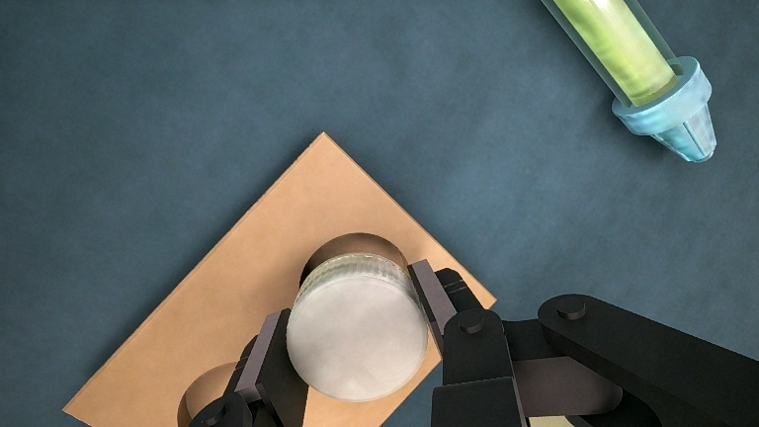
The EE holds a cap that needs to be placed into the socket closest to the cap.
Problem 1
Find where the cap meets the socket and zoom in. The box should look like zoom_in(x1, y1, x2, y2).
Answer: zoom_in(270, 170, 480, 380)
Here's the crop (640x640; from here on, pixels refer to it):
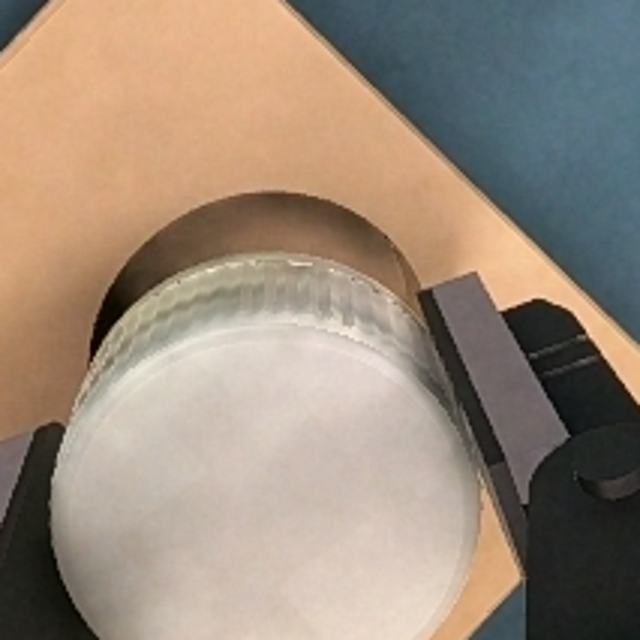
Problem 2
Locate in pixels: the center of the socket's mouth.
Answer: [265, 361]
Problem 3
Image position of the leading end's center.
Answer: [269, 432]
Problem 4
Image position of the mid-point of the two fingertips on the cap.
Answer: [269, 456]
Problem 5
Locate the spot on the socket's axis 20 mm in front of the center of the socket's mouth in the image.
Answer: [293, 430]
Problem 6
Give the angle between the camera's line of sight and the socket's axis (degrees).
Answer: 23.5
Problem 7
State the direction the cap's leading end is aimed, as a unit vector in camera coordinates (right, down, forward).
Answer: [-0.05, -0.20, 0.98]
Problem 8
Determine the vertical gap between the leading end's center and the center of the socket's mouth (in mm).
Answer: 20
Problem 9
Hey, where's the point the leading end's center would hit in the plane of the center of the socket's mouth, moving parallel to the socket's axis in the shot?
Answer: [245, 363]
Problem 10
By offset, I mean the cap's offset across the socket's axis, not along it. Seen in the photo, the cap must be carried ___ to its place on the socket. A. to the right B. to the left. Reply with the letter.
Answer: A
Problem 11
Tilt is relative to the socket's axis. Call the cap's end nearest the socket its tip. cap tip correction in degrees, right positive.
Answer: -9.2
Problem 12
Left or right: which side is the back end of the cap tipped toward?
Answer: Left
